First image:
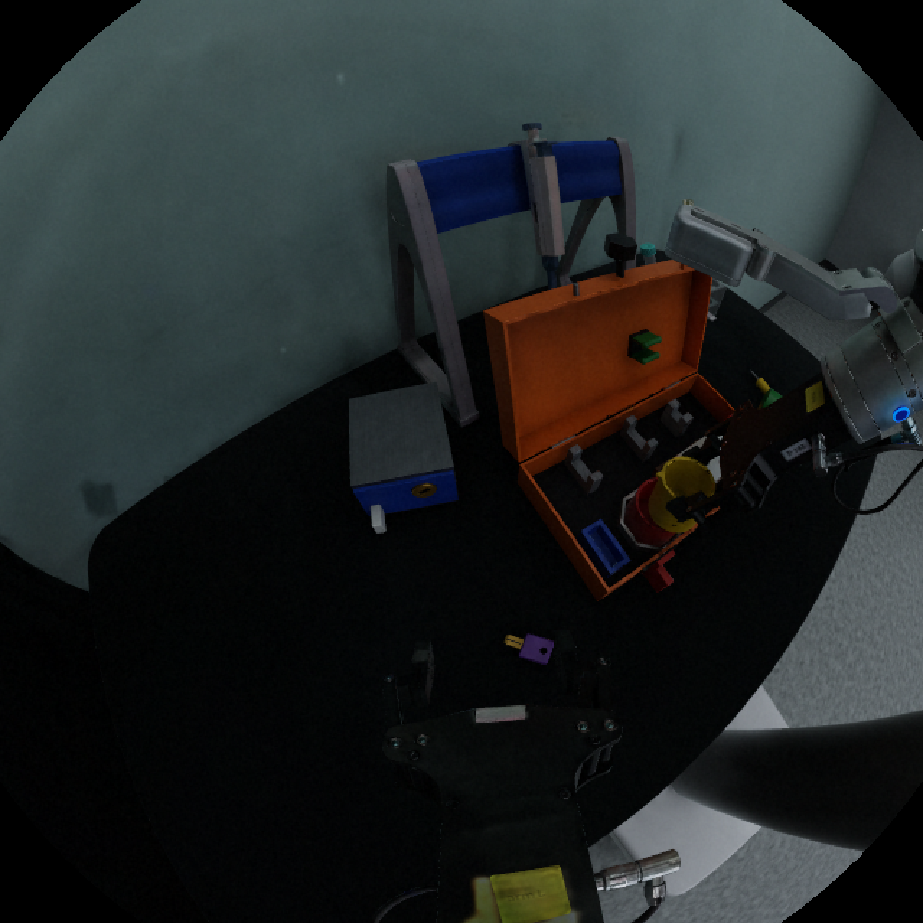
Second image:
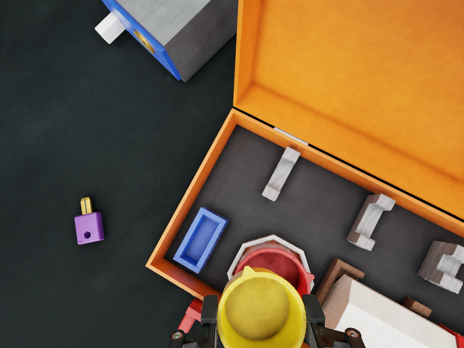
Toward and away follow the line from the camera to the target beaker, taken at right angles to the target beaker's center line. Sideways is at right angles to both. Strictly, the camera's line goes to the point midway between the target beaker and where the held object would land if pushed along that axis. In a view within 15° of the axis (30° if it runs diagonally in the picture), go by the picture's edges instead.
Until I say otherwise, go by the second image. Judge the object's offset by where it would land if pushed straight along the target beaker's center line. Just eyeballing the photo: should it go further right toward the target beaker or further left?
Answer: It should go further right.
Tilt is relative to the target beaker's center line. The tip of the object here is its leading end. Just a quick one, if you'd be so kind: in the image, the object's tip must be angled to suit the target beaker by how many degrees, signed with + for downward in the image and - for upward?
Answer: -7°
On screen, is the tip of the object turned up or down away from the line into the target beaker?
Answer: down
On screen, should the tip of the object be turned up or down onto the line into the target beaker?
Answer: up
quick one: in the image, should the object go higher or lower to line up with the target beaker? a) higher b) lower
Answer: a
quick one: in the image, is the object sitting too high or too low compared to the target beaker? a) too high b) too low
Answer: b
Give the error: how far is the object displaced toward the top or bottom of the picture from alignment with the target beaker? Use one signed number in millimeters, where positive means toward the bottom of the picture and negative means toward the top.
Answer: +7 mm
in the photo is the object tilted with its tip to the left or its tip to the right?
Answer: left
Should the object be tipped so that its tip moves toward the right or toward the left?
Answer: Its tip should move toward the right.
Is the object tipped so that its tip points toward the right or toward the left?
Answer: Its tip points toward the left.
